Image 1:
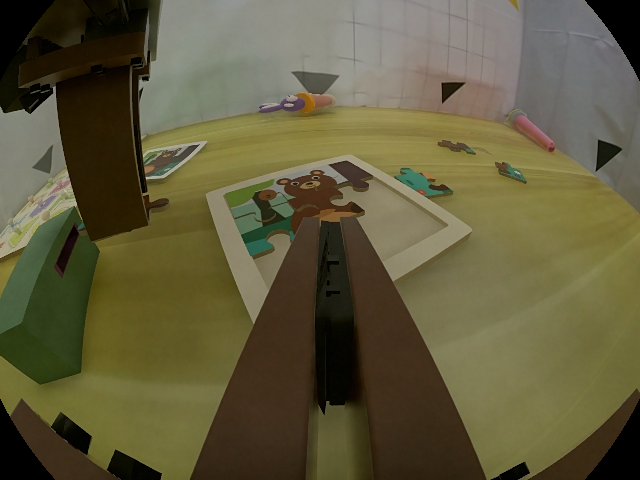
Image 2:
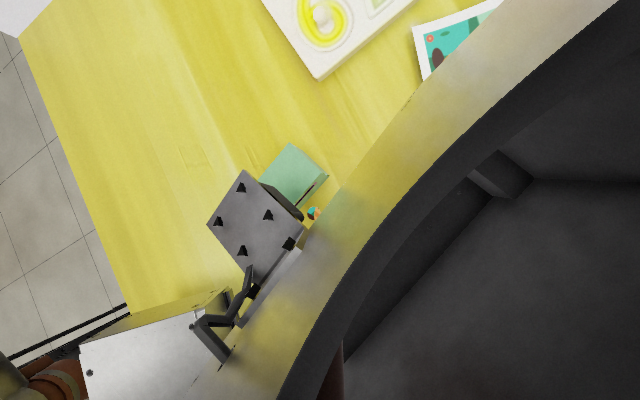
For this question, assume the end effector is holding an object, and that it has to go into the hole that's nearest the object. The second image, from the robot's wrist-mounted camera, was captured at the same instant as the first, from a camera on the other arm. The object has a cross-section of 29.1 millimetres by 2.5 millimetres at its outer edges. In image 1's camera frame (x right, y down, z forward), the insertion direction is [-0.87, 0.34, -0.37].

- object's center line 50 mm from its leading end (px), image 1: (169, 202)
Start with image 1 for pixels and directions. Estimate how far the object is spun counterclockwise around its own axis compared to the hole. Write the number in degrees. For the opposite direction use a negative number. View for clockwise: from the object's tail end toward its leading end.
0
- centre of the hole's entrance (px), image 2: (299, 200)
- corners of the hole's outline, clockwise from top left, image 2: (312, 184), (314, 185), (287, 215), (284, 216)
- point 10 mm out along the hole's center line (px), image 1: (82, 240)
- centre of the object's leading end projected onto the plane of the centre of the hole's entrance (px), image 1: (64, 237)
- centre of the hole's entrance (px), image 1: (68, 247)
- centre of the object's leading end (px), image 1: (78, 230)
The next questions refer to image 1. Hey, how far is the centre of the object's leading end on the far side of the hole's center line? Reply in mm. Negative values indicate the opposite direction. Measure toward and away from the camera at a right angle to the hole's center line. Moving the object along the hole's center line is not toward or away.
-0.7
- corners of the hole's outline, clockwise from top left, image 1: (74, 225), (79, 233), (63, 273), (56, 263)
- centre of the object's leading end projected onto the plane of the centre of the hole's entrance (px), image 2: (298, 199)
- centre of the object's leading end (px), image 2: (308, 209)
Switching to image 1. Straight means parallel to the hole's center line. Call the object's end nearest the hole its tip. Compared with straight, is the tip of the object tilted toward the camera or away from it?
The tip is tilted 8° toward the camera.
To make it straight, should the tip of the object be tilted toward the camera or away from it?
The tip should be tilted 8° away from the camera.
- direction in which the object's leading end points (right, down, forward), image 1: [-0.81, 0.26, -0.52]
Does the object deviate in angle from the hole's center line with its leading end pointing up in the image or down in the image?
up
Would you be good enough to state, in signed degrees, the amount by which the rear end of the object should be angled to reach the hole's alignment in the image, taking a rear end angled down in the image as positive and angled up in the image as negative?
-6°
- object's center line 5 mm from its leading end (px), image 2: (314, 213)
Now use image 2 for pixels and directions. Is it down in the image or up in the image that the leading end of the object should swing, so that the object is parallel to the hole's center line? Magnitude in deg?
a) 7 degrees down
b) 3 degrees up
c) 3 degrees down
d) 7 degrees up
d
